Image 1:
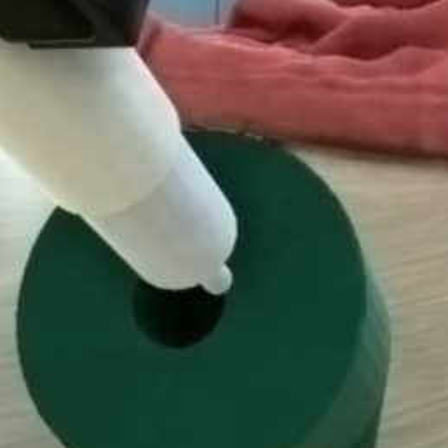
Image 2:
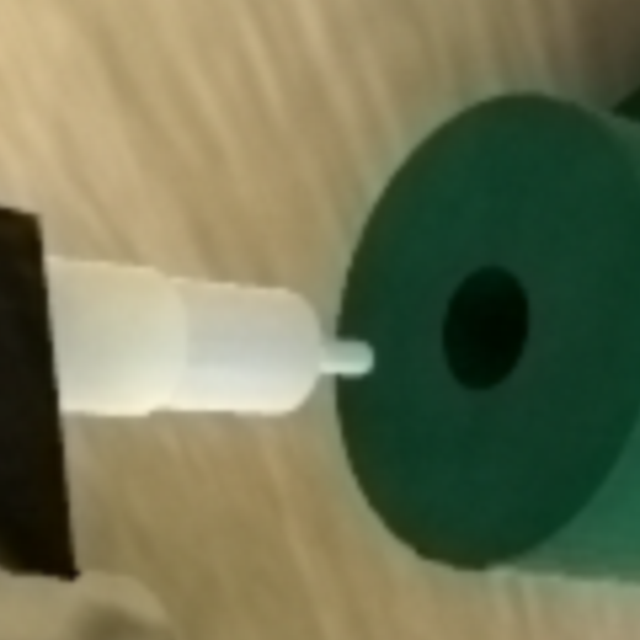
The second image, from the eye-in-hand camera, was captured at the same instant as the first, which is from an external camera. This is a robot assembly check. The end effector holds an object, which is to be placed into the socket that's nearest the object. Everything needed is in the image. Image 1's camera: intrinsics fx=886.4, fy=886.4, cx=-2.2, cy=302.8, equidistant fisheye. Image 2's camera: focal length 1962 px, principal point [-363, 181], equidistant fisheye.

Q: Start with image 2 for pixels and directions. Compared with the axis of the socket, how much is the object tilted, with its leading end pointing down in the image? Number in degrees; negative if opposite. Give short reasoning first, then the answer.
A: Leading end at [368, 358]
20 mm back along its center line: [190, 345]
If it were straight, that would be at [175, 321]
The difference has a component of 20.0 px down in the image
At about 13.19 px/mm, that's 20.0 / 13.19 = 1.5 mm
Its rear end leans asin(1.5 / 20) = 4° that way, so its leading end points up in the image
Final answer: -4

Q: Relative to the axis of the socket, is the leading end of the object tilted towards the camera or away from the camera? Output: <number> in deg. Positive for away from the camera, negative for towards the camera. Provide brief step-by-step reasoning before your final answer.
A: If it were straight, the object would be seen about 49° from end-on
It's seen about 43° from end-on
Its rear end leans 49 - 43 = 6° towards the camera, so its leading end points away from the camera
Final answer: 6

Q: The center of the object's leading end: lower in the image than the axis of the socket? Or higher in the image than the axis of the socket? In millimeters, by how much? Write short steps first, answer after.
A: Leading end at [368, 358], socket at [484, 327]
Gap along the axis ≈ 7.1 mm
Pushed straight in, it lands at [430, 370]
Its miss has a component of 52.5 px down in the image
Scale that way ≈ 12.14 px/mm
Offset = 52.5 / 12.14 = 4.3 mm
Final answer: lower, 4.3 mm

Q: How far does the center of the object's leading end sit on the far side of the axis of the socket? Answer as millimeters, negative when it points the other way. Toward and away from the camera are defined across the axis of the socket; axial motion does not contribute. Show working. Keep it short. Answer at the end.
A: Image 2: leading end at [368, 358], socket at [484, 327]
Image 1: leading end at [221, 285], socket at [177, 299]
Let g be the gap along the axis, d the offset away from image 2's camera, and s the offset downward in image 2
s ≈ 4.3 mm
In image 2 it looks 9.0 mm out along the axis: 0.72 g + 0.69 d - 0.01 s = 9.0
In image 1 it looks -2.5 mm out along the axis: 0.42 g - 0.9 d - 0.11 s = -2.5
Solving: g = 7.2 mm, d = 5.6 mm
Final answer: 5.6
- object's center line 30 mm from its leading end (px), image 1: [76, 109]
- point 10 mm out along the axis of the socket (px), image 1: [141, 273]
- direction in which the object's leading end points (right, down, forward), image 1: [0.52, 0.37, 0.77]
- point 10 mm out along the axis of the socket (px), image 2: [397, 309]
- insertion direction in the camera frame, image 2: [0.93, 0.19, 0.32]
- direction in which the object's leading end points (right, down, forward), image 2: [0.90, 0.10, 0.43]
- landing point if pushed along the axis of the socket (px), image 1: [242, 304]
